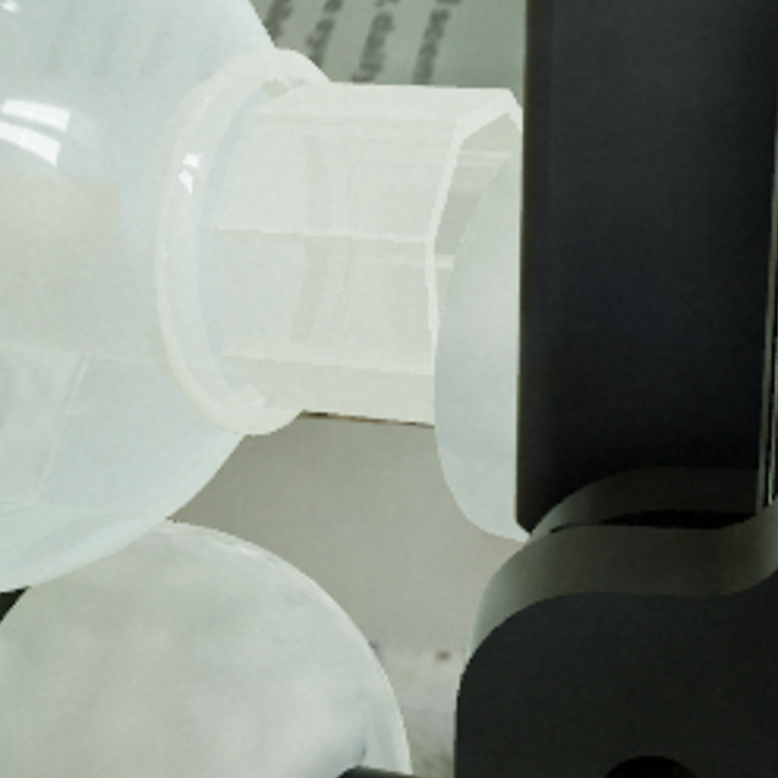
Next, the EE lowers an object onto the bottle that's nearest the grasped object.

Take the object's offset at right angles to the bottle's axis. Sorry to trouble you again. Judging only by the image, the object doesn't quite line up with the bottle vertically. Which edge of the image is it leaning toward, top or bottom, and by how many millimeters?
Bottom, 4 mm

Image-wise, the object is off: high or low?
Low

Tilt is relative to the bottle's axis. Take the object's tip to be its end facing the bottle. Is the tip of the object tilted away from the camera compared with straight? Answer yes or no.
yes

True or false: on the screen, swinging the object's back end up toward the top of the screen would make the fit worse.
False
